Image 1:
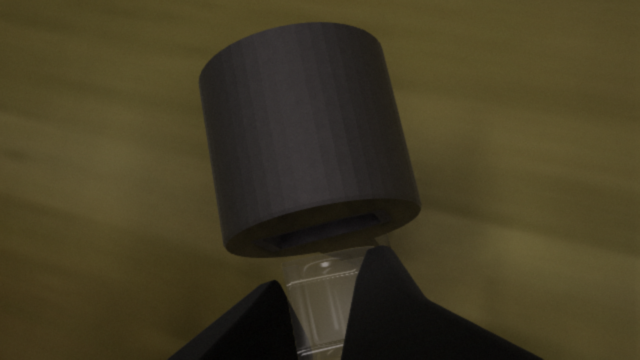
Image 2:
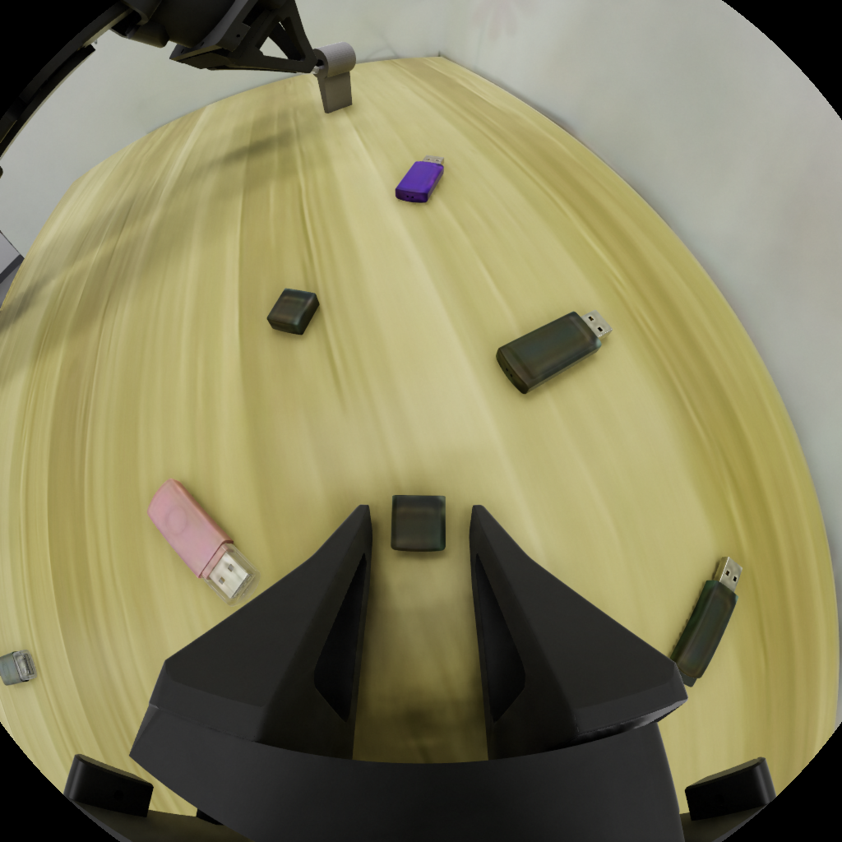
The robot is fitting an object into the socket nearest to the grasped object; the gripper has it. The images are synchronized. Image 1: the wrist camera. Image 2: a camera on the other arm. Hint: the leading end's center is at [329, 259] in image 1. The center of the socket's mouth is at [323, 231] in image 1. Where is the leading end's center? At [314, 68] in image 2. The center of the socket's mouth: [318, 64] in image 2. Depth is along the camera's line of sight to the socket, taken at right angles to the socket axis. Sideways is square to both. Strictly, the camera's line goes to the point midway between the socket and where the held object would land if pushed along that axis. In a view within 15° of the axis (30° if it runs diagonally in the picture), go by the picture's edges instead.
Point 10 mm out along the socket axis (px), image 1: [336, 293]
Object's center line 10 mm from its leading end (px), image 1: [342, 316]
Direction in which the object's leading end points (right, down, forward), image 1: [-0.19, -0.81, 0.55]
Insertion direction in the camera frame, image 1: [-0.19, -0.93, 0.30]
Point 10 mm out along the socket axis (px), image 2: [308, 67]
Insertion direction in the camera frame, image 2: [0.70, -0.67, 0.25]
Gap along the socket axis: 4 mm
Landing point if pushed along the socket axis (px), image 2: [318, 67]
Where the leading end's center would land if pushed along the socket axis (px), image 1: [324, 236]
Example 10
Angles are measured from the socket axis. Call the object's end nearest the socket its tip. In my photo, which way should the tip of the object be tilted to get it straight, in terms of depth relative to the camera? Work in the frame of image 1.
Toward the camera
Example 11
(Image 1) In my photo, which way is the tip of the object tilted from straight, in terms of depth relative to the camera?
Away from the camera
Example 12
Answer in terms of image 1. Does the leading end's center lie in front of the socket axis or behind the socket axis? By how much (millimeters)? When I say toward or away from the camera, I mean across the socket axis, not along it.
Behind, 4 mm
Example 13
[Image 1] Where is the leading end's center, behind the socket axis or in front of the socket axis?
Behind
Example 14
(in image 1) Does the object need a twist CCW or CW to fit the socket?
It needs a 14° twist CCW.
